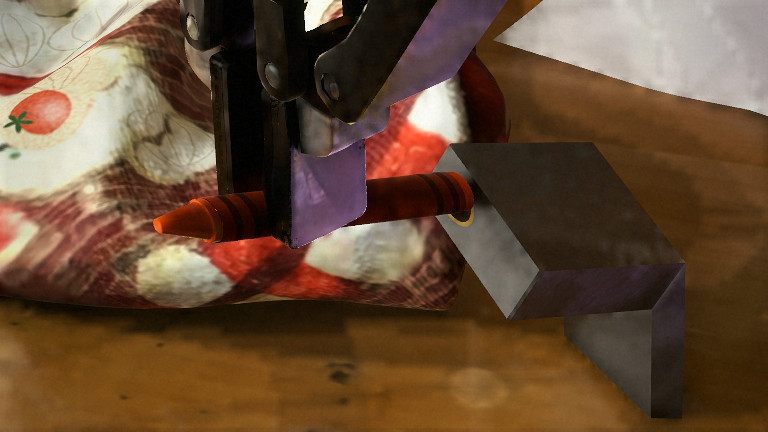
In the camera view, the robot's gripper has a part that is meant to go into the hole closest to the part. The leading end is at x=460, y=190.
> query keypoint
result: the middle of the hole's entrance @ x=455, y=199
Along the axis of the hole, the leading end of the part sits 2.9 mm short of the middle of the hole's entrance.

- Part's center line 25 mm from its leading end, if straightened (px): x=378, y=193
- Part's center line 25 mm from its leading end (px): x=383, y=199
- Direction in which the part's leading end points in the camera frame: [0.72, -0.09, 0.69]
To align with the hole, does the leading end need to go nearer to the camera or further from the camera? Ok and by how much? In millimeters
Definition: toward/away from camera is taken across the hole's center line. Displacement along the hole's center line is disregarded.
5.1 mm further
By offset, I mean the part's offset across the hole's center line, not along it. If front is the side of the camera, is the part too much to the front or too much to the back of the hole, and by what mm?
Too much to the front, 5.1 mm.
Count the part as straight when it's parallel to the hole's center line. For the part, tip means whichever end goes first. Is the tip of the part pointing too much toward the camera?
No
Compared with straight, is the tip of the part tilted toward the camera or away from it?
The tip is tilted 4° away from the camera.
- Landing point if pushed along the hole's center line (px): x=470, y=190
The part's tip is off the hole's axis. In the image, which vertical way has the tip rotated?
Up
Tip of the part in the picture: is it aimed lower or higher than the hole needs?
higher
